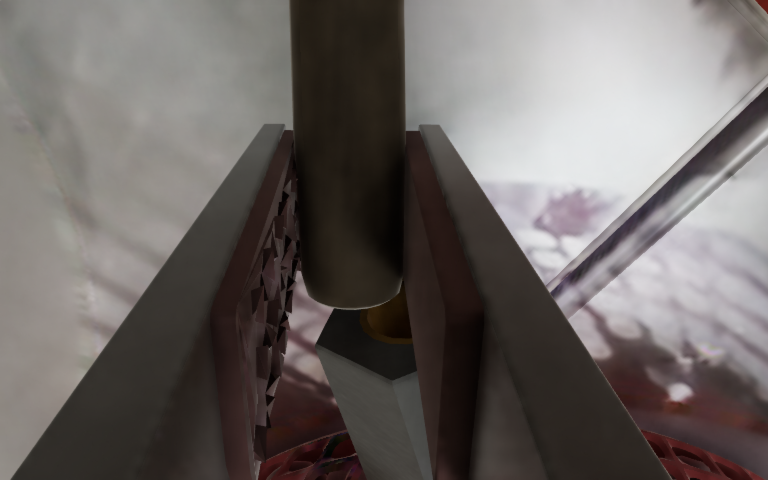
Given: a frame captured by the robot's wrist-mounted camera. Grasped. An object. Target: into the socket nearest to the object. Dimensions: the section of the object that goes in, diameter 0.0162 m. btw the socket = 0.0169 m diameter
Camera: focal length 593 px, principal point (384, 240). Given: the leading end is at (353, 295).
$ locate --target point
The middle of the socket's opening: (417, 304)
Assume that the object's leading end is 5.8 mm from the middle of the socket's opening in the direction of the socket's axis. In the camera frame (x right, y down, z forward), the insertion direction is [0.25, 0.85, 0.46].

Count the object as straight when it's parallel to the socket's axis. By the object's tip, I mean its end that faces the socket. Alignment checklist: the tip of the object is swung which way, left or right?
left
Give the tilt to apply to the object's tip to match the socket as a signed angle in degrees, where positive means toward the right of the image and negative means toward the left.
+15.7°
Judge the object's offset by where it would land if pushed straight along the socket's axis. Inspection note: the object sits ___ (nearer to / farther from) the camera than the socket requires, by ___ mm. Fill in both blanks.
Nearer to, 0.7 mm
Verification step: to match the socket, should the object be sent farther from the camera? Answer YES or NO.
YES
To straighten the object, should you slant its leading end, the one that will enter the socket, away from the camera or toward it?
away
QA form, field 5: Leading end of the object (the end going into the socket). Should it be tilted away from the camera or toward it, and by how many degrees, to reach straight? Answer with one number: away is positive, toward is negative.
10.5°
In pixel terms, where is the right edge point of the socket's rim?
(466, 289)
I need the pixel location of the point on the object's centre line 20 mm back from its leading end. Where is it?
(350, 168)
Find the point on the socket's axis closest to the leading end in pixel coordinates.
(409, 275)
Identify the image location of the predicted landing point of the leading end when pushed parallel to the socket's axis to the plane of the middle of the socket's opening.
(363, 324)
